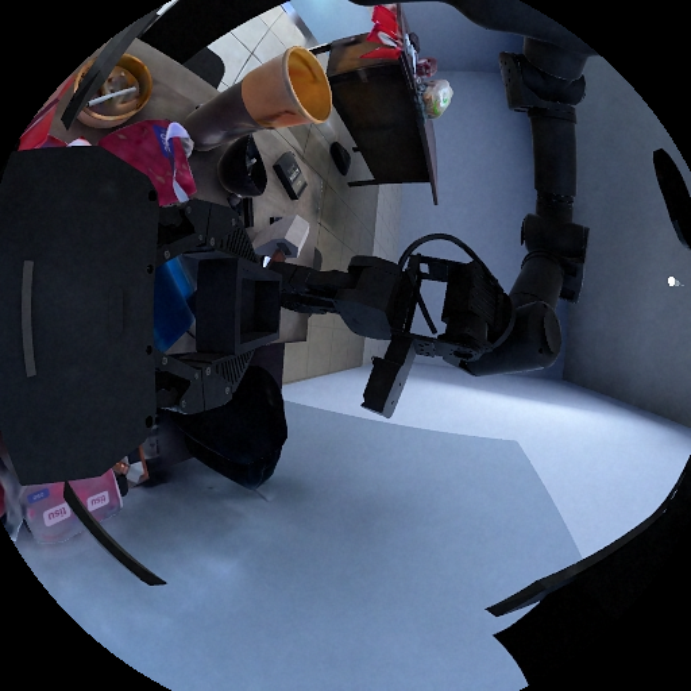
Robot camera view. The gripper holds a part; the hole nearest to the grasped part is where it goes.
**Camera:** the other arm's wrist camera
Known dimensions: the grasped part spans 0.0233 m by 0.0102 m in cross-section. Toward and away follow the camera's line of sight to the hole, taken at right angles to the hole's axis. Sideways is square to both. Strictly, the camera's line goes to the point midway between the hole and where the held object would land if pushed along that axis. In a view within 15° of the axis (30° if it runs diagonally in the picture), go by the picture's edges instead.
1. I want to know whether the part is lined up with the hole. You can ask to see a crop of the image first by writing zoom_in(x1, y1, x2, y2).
zoom_in(220, 190, 360, 330)
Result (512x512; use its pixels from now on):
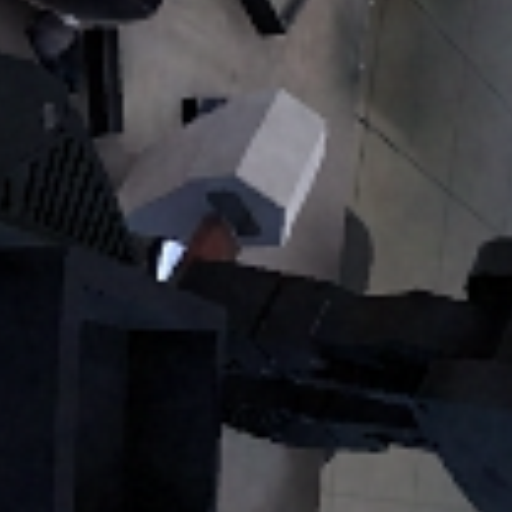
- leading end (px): (226, 228)
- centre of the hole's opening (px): (233, 214)
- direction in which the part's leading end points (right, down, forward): [0.35, -0.89, 0.28]
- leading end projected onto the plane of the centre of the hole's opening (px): (233, 214)

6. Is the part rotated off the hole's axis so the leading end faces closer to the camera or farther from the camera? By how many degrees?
5° closer

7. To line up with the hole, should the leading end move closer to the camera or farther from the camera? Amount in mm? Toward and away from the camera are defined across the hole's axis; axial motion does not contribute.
Unclear from this view: probably between 13.0 mm closer and 2.0 mm farther. A closer look or another angle would help.

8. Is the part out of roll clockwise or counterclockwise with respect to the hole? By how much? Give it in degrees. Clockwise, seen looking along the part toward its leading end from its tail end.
Hard to tell from this view: probably between 21° clockwise and 14° counterclockwise. I'd look again from closer, or from another side.
